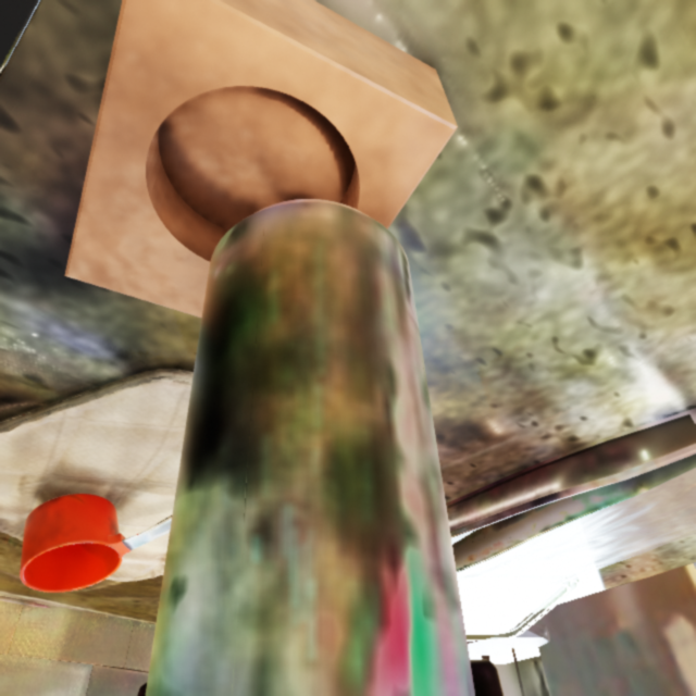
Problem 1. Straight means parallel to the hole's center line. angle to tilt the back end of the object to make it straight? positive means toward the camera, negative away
+5.1°

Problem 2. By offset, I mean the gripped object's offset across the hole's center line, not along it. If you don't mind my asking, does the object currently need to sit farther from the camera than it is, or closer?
closer

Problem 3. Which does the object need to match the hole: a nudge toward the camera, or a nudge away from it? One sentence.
It needs a nudge toward the camera.

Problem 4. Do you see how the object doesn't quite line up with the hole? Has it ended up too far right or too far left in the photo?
It's ended up too far right.
